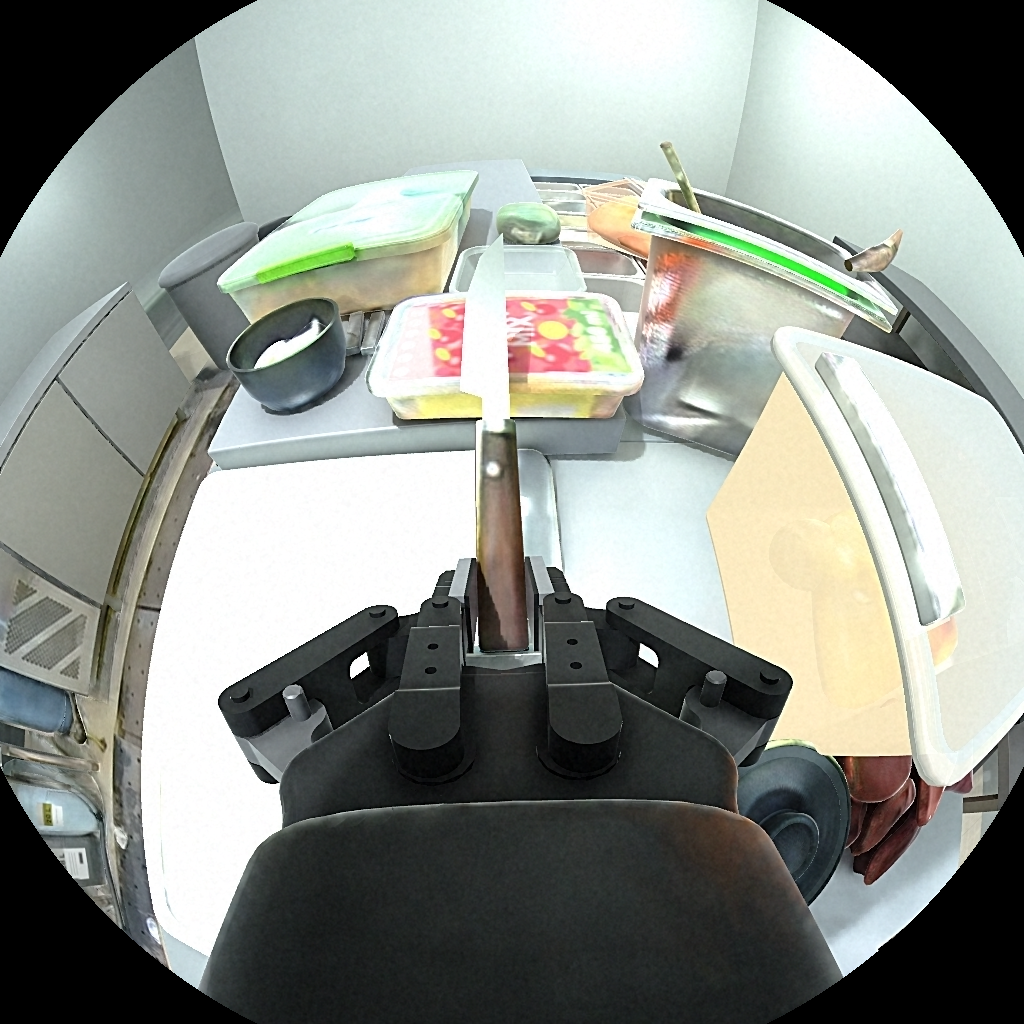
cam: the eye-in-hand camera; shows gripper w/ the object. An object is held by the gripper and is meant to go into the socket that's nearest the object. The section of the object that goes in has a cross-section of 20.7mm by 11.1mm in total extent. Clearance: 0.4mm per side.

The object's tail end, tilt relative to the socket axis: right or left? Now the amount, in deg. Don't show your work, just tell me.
0 degrees

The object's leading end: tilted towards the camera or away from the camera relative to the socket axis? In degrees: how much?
0 degrees

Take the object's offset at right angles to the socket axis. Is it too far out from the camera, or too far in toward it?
Too far in toward the camera, 7 mm.

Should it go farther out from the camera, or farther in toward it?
Farther out from the camera, 7 mm.
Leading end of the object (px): [504, 649]
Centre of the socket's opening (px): [504, 649]
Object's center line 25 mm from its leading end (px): [501, 590]
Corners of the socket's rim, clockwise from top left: [480, 647], [528, 645], [529, 651], [478, 652]
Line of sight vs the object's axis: 78 degrees
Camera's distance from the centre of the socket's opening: 17.4 cm
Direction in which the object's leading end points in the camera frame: [0.04, 0.99, -0.13]
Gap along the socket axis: 1 mm
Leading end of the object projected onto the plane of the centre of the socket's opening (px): [504, 652]
